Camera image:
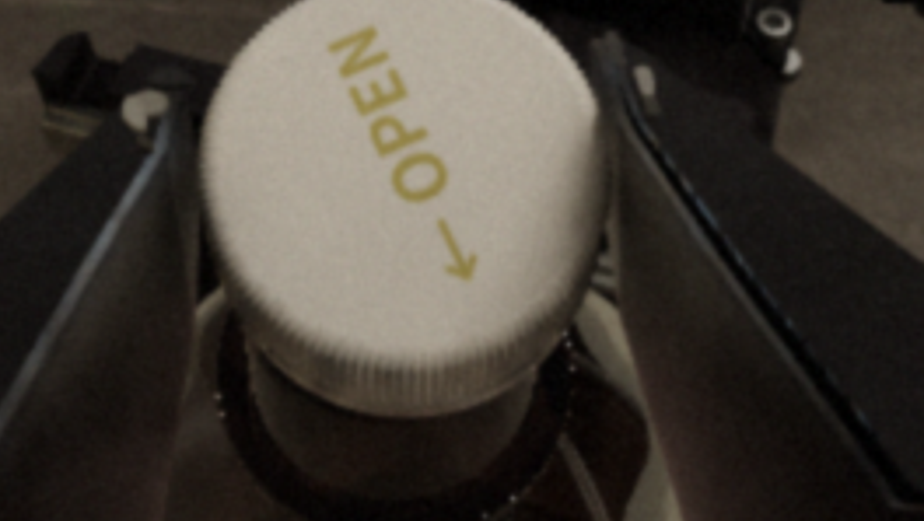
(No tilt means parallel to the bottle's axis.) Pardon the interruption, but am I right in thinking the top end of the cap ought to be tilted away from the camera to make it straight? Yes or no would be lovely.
Yes
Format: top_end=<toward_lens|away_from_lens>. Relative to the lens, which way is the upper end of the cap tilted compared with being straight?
top_end=toward_lens
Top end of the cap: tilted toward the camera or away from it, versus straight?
Toward
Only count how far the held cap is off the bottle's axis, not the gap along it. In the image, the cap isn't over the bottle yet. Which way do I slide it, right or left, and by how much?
Left, 2 mm
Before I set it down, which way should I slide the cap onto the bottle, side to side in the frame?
Left
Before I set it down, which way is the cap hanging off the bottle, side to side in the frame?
Right
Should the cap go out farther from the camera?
No
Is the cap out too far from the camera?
Yes
